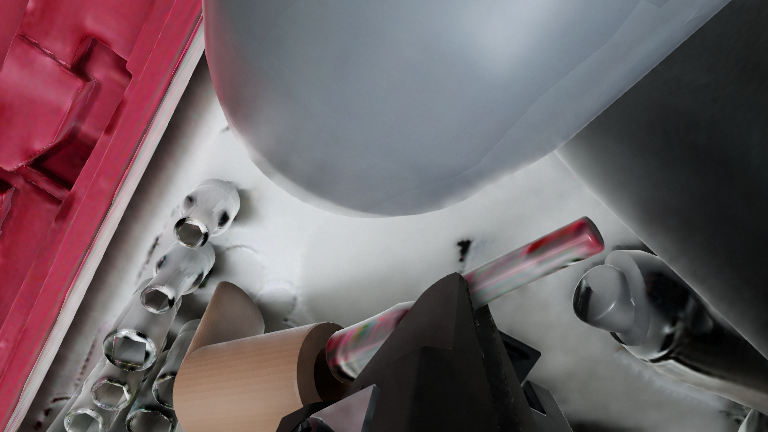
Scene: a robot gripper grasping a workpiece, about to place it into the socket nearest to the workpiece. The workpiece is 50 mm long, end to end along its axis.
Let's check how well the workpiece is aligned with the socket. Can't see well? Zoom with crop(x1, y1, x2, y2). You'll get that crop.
crop(190, 112, 510, 432)
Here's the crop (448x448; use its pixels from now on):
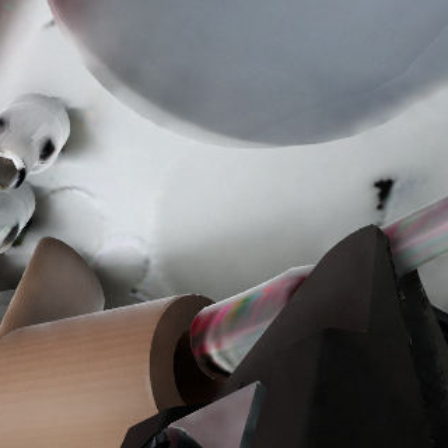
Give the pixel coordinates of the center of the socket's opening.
(200, 368)
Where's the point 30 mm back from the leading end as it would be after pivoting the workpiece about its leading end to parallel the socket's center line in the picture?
(423, 314)
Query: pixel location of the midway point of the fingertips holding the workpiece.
(373, 245)
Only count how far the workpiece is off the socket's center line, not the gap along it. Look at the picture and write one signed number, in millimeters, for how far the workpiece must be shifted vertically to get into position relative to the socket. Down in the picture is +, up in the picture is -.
+2.5 mm
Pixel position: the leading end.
(210, 347)
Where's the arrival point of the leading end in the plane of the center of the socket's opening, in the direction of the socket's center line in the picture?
(197, 349)
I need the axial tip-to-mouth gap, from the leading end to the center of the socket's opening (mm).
2.3 mm
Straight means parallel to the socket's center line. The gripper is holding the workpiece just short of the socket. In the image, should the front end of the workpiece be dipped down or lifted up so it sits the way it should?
up
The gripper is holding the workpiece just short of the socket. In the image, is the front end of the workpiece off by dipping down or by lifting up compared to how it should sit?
down
